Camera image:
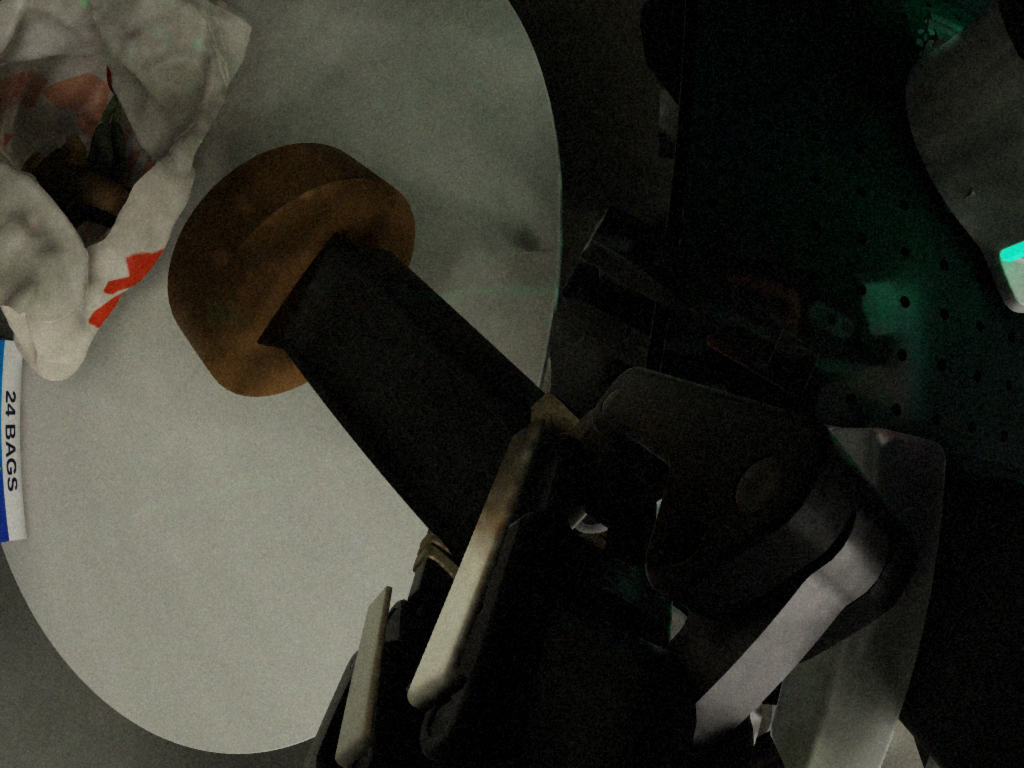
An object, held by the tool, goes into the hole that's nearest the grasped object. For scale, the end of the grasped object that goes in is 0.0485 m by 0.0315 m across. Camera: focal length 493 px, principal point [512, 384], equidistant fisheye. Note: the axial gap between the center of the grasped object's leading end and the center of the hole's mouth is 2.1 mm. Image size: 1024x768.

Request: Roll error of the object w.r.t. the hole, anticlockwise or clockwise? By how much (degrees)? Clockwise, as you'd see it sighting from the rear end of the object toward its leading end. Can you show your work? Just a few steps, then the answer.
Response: Across its leading end, its midline runs from [307, 338] to [357, 243]
Matched to the hole, that would run from [297, 336] to [366, 247]
So it's rolled about 15° anticlockwise
Answer: anticlockwise, 15 degrees
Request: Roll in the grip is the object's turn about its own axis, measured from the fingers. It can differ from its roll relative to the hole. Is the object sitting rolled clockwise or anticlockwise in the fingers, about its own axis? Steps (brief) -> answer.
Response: Across its leading end, its midline runs from [307, 338] to [357, 243]
Square in the fingers, that would run from [304, 337] to [360, 244]
So it's rolled about 4° anticlockwise
Answer: anticlockwise
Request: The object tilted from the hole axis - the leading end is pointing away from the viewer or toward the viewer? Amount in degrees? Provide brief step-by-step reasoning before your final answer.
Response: Leading end at [330, 292]
50 mm back along its center line: [406, 374]
If it were straight, that would be at [415, 373]
The difference has a component of 5.1 px toward the viewer
At about 1.06 px/mm, that's 5.1 / 1.06 = 4.8 mm
Its rear end leans asin(4.8 / 50) = 6° that way, so its leading end points away from the viewer
Answer: away, 6 degrees
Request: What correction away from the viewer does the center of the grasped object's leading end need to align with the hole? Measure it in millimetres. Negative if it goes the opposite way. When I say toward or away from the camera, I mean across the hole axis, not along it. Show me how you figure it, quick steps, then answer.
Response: Leading end at [330, 292], hole at [319, 298]
Gap along the axis ≈ 2.1 mm
Pushed straight in, it lands at [327, 289]
Its miss has a component of 0.1 px away from the viewer
Scale that way ≈ 1.44 px/mm
Offset = 0.1 / 1.44 = 0.1 mm
Answer: -0.1
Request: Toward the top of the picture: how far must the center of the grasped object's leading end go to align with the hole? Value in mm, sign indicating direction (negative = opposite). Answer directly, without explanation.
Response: -4.8
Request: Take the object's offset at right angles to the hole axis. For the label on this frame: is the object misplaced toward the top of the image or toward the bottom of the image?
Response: Top
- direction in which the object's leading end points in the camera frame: [-0.69, -0.65, 0.31]
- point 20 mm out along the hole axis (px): [349, 328]
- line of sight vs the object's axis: 50 degrees
